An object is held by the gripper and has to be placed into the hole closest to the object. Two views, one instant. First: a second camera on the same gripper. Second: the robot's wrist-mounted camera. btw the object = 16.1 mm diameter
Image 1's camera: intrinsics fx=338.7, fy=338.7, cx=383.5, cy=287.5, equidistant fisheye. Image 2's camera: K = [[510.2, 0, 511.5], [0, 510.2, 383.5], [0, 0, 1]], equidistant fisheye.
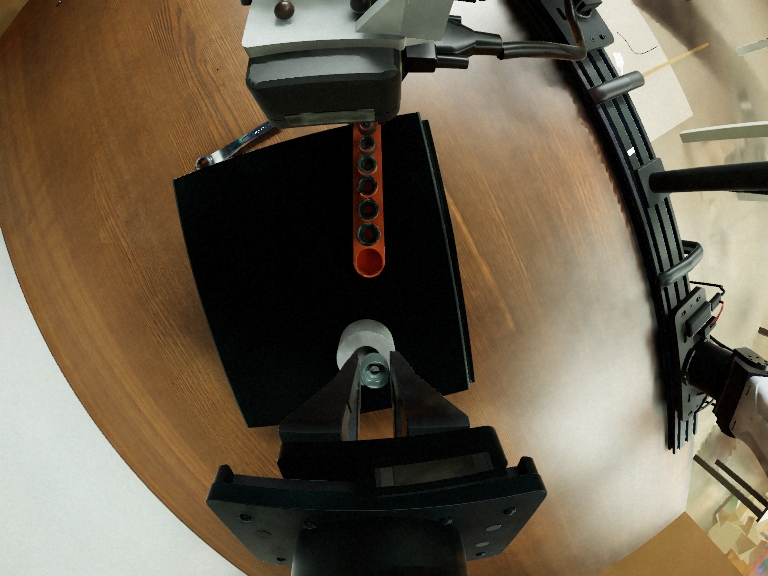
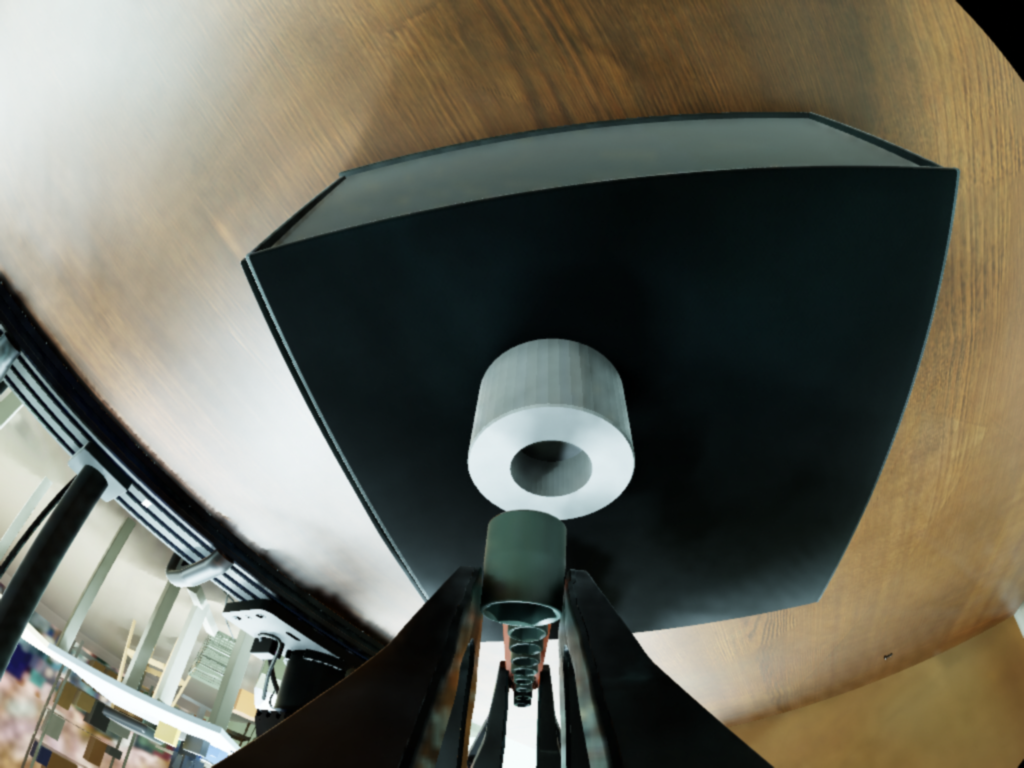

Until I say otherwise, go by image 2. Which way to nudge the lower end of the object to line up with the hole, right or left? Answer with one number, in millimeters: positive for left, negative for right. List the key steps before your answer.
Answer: Leading end at (527, 527), hole at (551, 470)
Gap along the axis ≈ 14.4 mm
Pushed straight in, it lands at (529, 476)
Its miss has a component of 21.2 px left
Scale that way ≈ 4.48 px/mm
Offset = 21.2 / 4.48 = 4.7 mm
=> -4.7
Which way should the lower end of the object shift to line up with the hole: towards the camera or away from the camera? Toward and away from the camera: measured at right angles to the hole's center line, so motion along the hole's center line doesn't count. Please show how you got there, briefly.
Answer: Image 2: leading end at (527, 527), hole at (551, 470)
Image 1: leading end at (374, 365), hole at (366, 359)
Let g be the gap along the axis, d the offset away from image 2's camera, and s the offset to the right in image 2
s ≈ -4.7 mm
In image 2 it looks 11.8 mm out along the axis: 0.73 g + 0.68 d + 0.02 s = 11.8
In image 1 it looks 3.6 mm out along the axis: 0.4 g - 0.91 d + 0.06 s = 3.6
Solving: g = 14.4 mm, d = 2.1 mm
=> Towards
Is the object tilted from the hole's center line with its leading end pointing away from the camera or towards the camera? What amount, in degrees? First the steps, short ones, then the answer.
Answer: If it were straight, the object would be seen about 53° from end-on
It's seen about 62° from end-on
Its rear end leans 62 - 53 = 9° away from the camera, so its leading end points towards the camera
=> Towards, 9°
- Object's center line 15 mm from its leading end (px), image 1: (374, 373)
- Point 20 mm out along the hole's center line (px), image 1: (366, 373)
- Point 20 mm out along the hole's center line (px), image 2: (550, 544)
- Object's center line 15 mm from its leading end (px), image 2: (522, 595)
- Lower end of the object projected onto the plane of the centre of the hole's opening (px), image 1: (373, 356)
